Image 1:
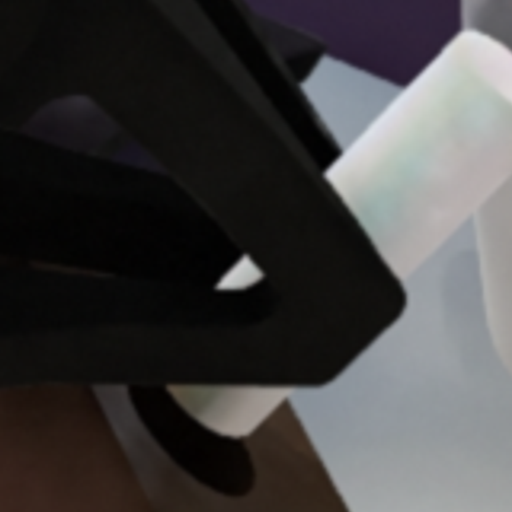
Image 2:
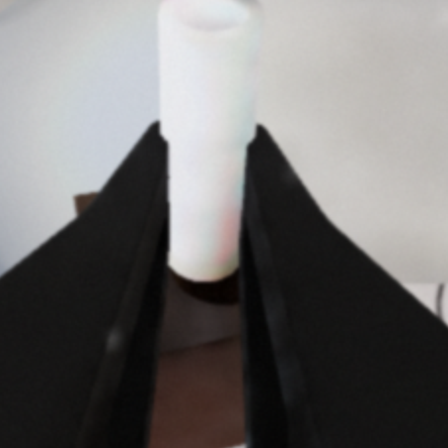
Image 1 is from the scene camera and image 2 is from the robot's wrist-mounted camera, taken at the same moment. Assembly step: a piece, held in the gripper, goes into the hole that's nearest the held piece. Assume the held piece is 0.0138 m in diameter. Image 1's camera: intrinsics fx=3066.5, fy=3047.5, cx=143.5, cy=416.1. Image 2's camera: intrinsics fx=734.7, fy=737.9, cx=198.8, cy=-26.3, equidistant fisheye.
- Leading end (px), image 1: [203, 390]
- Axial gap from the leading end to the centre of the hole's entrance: 0.0028 m
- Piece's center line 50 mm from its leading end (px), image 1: [510, 78]
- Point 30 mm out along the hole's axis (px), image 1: [385, 251]
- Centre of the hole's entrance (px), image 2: [225, 263]
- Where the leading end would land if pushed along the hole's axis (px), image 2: [204, 262]
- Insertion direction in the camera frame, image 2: [0.01, 0.91, 0.42]
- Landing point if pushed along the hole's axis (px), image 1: [186, 405]
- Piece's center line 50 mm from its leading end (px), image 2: [211, 8]
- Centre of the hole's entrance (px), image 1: [190, 427]

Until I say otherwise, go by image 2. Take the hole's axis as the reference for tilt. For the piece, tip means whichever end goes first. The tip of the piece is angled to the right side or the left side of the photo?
It is angled to the left side.

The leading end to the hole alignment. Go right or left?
Right

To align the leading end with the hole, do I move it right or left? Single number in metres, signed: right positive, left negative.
0.0037
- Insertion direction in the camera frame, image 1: [-0.68, 0.62, 0.40]

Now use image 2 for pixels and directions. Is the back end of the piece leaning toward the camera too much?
Yes

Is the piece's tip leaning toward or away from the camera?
It's leaning away from the camera.
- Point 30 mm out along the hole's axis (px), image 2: [227, 128]
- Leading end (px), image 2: [204, 251]
